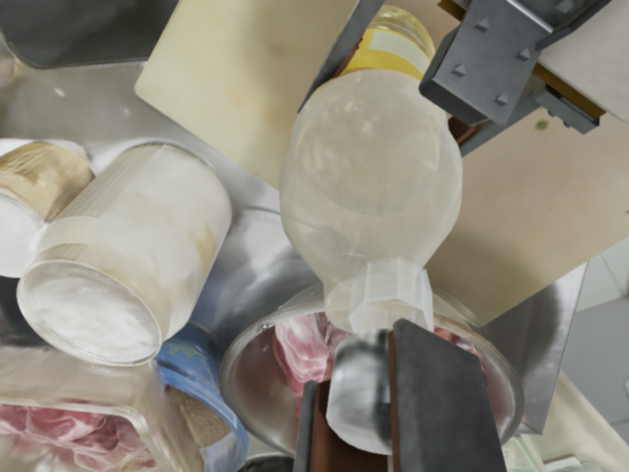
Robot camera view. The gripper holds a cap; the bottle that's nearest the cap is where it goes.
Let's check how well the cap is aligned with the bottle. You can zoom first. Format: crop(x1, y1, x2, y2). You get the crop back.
crop(260, 242, 490, 472)
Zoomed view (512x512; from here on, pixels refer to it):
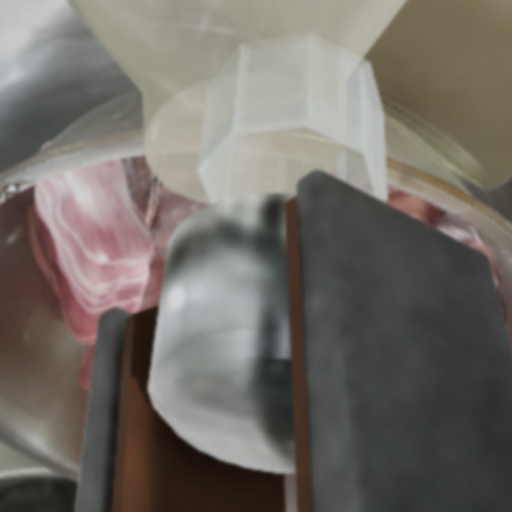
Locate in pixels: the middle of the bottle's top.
[292, 185]
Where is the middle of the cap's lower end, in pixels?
[284, 268]
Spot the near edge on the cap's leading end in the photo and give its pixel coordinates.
[287, 192]
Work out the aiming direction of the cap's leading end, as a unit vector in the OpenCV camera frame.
[0.14, -0.66, 0.73]
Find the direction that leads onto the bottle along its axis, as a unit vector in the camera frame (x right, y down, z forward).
[0.15, -0.60, 0.78]
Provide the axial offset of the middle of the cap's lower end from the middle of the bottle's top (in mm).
10.1
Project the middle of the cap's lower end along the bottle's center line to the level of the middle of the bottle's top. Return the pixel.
[287, 206]
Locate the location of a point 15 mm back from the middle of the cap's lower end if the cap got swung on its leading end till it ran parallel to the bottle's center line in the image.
[280, 372]
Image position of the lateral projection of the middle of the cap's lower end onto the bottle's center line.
[290, 246]
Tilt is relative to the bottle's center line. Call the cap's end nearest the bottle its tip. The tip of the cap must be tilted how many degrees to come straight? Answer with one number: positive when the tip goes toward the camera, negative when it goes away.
-4°
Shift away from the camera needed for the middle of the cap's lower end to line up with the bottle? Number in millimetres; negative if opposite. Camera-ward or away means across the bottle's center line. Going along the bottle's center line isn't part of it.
-4.1
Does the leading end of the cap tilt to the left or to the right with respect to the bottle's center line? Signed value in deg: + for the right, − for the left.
0
